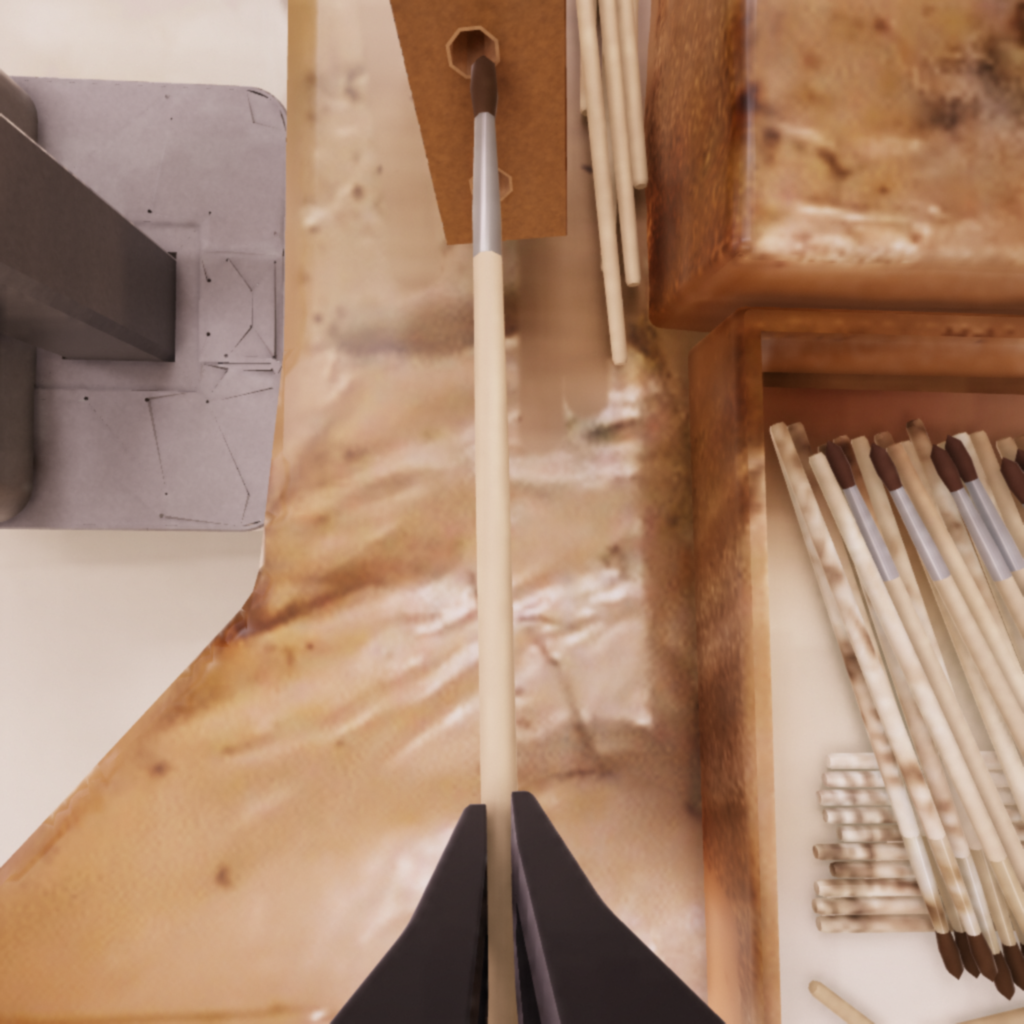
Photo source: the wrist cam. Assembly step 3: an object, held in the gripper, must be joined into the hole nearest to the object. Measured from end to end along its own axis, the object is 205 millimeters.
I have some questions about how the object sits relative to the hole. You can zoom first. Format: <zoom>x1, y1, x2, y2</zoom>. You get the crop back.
<zoom>410, 0, 550, 140</zoom>
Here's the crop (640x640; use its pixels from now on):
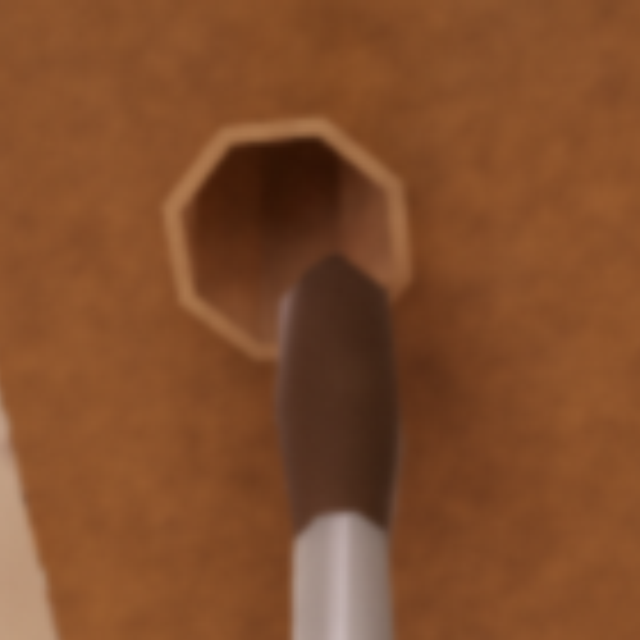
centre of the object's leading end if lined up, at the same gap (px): (289, 263)

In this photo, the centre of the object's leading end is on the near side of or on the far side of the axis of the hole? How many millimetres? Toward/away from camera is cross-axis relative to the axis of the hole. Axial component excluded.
0.6 mm to the near side

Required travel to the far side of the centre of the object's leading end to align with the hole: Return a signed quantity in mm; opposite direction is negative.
0.6
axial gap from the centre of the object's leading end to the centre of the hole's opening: 1.4 mm
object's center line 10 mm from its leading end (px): (339, 413)
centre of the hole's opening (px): (288, 243)

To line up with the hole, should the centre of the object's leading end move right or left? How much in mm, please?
2.3 mm left

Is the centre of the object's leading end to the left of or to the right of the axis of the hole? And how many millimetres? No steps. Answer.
2.3 mm right
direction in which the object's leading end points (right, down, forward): [-0.03, -0.96, 0.27]
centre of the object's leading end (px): (335, 250)
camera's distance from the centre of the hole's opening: 18.3 cm

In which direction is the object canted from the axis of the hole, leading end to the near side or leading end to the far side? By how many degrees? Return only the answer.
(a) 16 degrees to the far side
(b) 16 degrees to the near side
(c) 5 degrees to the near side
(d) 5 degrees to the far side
c
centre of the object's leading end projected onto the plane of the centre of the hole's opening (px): (335, 230)
